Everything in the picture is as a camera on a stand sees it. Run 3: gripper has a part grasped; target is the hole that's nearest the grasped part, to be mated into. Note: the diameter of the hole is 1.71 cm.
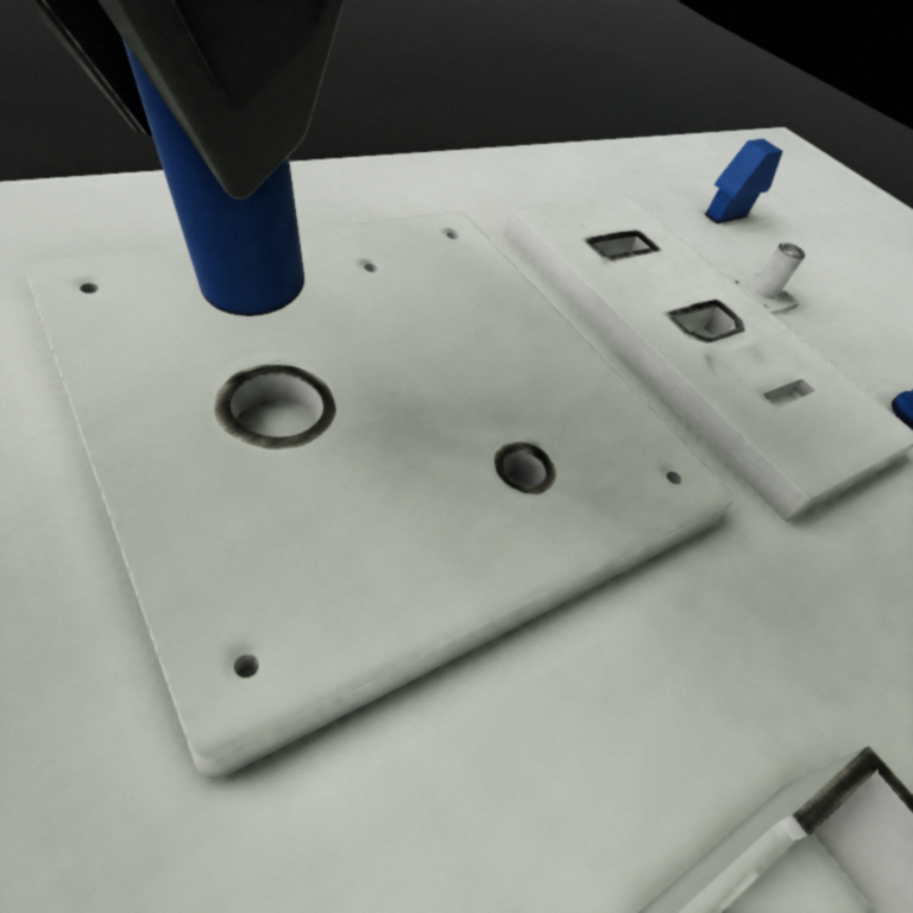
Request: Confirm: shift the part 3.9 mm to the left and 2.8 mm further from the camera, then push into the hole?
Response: No. That move goes the wrong way. Tilt the part's upper end 8° to the right and 6° further from the camera, pivoting on its leading end. Move the part 3.9 mm to the right and 2.8 mm further from the camera. Then guide it straight in.
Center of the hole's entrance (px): [277, 403]
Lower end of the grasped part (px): [253, 281]
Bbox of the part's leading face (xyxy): [200, 248, 304, 318]
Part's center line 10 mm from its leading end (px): [241, 227]
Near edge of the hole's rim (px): [278, 437]
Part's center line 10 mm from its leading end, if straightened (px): [251, 223]
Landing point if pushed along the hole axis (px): [256, 413]
